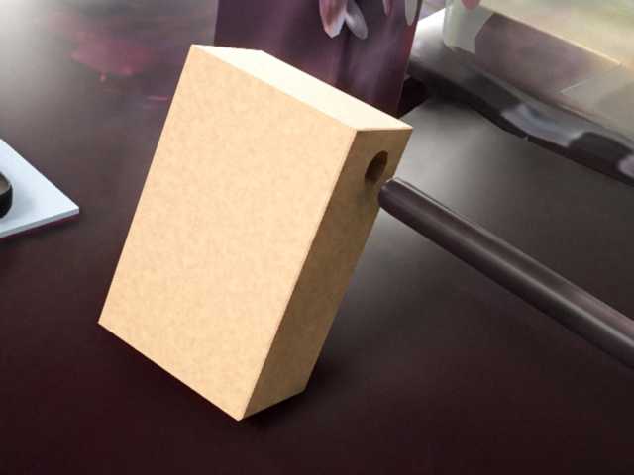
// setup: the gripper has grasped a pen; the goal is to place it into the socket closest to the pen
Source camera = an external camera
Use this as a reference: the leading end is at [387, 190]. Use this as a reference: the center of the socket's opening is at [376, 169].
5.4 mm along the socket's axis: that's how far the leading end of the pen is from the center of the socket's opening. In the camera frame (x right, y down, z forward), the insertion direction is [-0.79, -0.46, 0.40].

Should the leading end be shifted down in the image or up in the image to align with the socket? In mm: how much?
up, 3.2 mm

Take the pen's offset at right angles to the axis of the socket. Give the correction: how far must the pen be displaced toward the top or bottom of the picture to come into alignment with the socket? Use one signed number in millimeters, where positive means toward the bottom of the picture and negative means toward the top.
-3.2 mm

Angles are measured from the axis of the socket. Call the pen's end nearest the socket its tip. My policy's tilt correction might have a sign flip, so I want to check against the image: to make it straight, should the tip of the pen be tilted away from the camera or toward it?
The tip should be tilted toward the camera.

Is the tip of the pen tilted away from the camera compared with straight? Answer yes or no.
yes

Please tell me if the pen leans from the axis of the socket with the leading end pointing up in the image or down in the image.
up

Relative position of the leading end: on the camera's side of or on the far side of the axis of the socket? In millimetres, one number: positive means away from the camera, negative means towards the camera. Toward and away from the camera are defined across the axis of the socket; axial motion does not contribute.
-0.6

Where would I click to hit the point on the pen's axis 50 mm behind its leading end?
[565, 303]

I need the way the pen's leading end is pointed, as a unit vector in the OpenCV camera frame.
[-0.72, -0.50, 0.48]
